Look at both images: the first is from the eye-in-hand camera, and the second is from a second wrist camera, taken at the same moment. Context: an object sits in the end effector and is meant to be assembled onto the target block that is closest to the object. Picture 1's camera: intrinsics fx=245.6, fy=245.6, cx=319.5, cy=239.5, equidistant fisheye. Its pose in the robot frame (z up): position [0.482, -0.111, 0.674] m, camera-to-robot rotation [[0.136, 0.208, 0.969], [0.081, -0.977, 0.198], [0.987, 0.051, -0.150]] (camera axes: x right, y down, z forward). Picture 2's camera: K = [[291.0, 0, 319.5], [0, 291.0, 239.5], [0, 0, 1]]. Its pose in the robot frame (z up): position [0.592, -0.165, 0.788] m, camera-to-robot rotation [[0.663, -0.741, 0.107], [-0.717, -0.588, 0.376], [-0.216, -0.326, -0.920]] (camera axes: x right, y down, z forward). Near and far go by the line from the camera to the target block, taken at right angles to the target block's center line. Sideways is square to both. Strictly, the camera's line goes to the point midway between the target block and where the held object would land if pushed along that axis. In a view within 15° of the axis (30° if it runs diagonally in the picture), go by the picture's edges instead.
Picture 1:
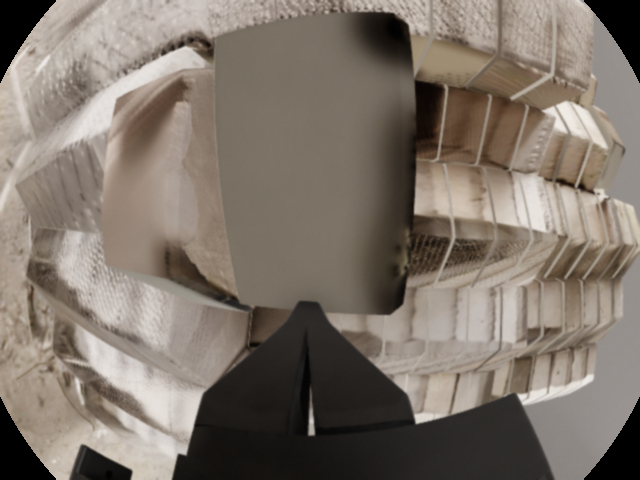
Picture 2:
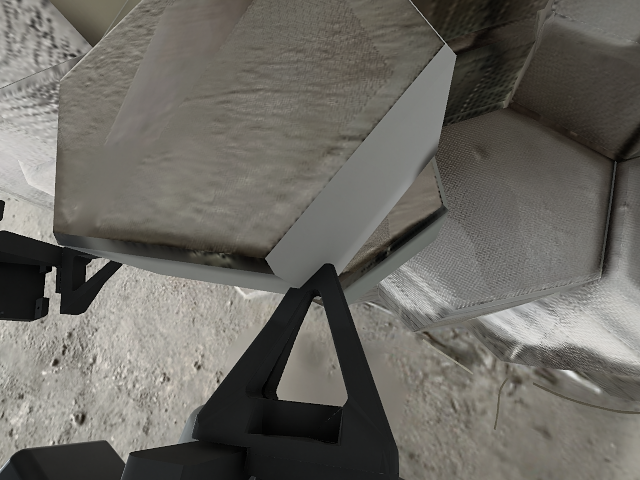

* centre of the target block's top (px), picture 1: (254, 185)
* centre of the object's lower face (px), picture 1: (288, 161)
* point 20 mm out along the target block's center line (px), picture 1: (277, 184)
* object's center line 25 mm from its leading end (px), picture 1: (321, 160)
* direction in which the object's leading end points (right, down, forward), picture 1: [-0.99, -0.02, 0.16]
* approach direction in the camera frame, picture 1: [-0.99, -0.05, 0.15]
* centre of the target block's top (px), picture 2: (308, 166)
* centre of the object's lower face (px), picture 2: (269, 153)
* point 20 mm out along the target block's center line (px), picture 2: (302, 151)
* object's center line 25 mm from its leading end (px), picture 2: (254, 130)
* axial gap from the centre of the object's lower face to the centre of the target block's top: 33 mm
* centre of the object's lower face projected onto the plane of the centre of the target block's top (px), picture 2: (284, 177)
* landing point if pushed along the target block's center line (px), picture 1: (248, 163)
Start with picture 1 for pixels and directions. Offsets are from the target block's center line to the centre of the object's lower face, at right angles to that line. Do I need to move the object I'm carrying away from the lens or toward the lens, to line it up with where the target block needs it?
I need to move it away from the lens.
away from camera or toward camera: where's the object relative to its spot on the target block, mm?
toward camera, 13 mm
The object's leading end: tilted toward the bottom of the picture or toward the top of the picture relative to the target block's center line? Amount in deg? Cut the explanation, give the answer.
down, 2 degrees
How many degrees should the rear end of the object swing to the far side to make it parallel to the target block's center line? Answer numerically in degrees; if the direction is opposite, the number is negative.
0
